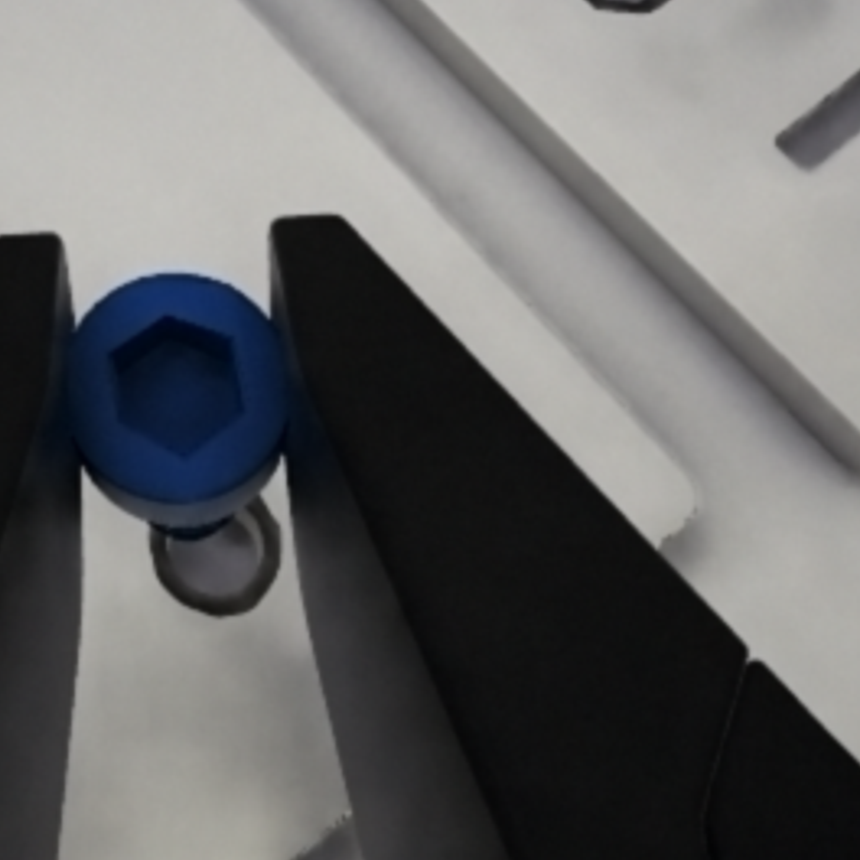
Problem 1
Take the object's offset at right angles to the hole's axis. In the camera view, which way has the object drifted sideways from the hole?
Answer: To the left

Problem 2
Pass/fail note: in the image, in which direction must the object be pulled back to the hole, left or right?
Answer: Right
